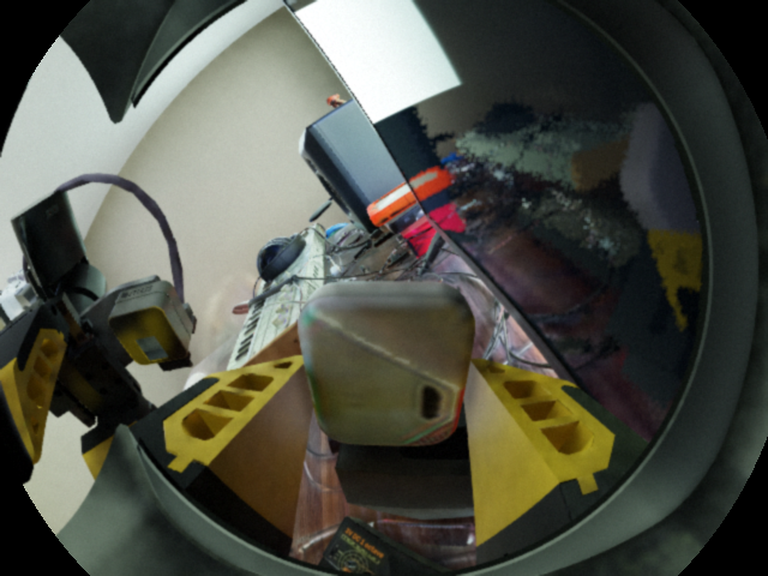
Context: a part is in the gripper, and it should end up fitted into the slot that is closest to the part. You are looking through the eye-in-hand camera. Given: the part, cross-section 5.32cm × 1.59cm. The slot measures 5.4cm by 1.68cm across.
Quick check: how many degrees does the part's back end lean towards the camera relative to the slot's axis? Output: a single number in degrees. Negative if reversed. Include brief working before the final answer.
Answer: If it were straight, the part would be seen about 30° from end-on
It's seen about 38° from end-on
Its back end leans 38 - 30 = 8° further from the camera, so its leading end points nearer to the camera
So: -8

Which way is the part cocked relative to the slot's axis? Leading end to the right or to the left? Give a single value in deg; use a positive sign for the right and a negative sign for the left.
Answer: 3

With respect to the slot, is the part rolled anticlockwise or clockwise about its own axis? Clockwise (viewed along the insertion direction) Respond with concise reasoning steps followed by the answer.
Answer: Across its leading end, its midline runs from [338, 431] to [436, 433]
Matched to the slot, that would run from [339, 430] to [436, 435]
So it's rolled about 3° anticlockwise
So: anticlockwise

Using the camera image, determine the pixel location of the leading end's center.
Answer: [387, 434]

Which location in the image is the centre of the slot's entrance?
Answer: [463, 442]

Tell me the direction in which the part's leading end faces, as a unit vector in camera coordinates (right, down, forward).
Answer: [0.01, 0.93, 0.38]

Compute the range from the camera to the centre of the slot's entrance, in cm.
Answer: 12.8 cm

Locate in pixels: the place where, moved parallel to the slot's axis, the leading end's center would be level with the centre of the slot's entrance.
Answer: [387, 439]
